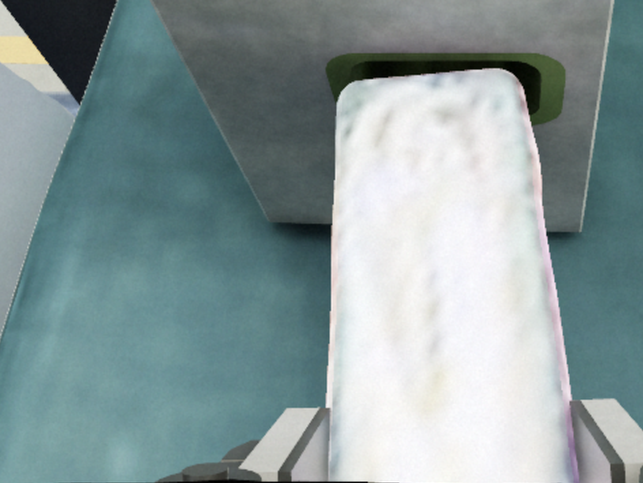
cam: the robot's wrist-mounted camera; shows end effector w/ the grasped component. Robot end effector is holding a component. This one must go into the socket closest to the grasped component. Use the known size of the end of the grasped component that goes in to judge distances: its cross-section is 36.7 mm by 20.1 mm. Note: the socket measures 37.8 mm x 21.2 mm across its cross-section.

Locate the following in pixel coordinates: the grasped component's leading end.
(431, 94)
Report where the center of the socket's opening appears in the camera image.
(445, 91)
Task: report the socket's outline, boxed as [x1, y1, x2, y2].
[344, 60, 542, 119]
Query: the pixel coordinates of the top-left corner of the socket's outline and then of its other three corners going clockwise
(344, 60), (542, 60), (539, 119), (360, 117)
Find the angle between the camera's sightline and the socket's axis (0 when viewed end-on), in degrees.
57°
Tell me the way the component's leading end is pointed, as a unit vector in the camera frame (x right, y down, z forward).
[-0.01, -0.82, 0.57]
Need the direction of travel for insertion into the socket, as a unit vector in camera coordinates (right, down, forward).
[0.10, -0.86, 0.50]
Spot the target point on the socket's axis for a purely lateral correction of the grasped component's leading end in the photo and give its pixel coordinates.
(444, 110)
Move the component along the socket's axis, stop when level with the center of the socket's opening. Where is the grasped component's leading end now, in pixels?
(432, 75)
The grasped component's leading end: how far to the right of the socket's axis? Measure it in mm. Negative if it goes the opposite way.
-2.8
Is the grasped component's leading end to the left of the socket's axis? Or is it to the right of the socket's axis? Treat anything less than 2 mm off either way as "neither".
left
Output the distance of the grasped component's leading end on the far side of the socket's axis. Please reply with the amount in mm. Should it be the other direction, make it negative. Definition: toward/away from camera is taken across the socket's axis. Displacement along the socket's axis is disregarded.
-5.4
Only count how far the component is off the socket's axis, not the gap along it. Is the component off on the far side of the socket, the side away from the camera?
No
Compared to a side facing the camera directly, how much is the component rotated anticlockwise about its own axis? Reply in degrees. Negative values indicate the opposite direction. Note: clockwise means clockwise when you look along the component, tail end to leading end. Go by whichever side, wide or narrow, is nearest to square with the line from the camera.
2
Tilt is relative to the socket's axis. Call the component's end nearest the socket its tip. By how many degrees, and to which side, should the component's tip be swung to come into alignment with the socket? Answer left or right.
6 degrees, right
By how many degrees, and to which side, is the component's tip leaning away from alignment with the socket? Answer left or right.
6 degrees, left
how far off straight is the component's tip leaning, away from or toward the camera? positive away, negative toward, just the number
+5°
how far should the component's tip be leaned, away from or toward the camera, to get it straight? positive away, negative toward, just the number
-5°
